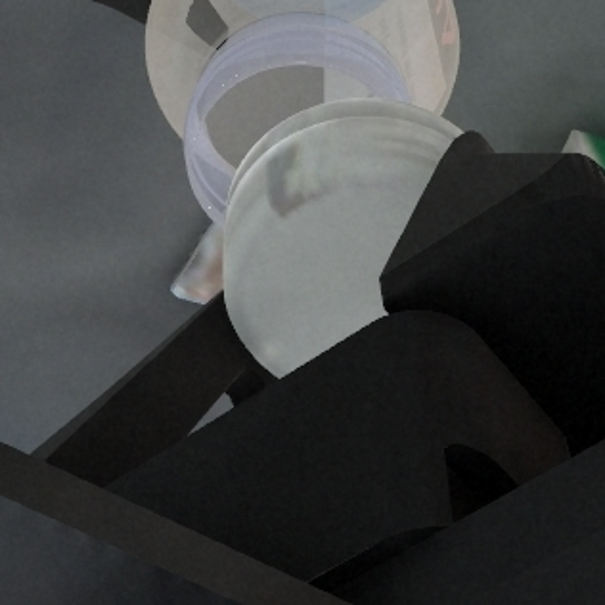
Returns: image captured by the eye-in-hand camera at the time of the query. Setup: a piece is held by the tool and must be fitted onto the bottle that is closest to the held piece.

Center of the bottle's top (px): (300, 162)
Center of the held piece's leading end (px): (364, 217)
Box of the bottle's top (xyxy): [187, 59, 412, 256]
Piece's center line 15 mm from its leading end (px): (367, 274)
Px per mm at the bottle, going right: 6.6
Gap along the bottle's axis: 4.0 mm
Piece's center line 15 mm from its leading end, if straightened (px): (367, 273)
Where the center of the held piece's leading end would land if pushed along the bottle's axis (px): (363, 203)

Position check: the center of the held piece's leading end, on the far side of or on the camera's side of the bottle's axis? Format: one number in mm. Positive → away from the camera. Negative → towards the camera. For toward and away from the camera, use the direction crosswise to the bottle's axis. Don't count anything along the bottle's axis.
7.6

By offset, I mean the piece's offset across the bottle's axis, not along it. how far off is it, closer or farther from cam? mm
farther, 7.6 mm

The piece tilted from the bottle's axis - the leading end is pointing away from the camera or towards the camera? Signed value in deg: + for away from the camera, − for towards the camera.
0

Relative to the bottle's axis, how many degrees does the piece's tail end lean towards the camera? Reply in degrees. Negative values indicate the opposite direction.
0

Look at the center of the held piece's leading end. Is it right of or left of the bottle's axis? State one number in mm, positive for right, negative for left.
9.6

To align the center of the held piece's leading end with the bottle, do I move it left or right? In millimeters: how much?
9.6 mm left
